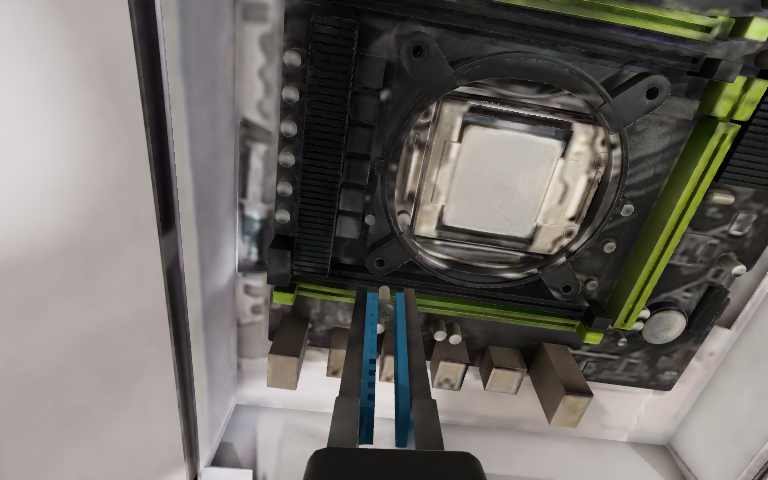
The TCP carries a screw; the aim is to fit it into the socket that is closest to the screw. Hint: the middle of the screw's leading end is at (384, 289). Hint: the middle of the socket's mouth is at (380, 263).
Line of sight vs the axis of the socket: 30°
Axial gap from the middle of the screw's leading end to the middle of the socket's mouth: 10.0 mm
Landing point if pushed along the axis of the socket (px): (384, 275)

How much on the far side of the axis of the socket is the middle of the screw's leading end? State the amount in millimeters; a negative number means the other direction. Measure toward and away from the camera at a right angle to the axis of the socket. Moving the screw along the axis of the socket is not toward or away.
+5.7
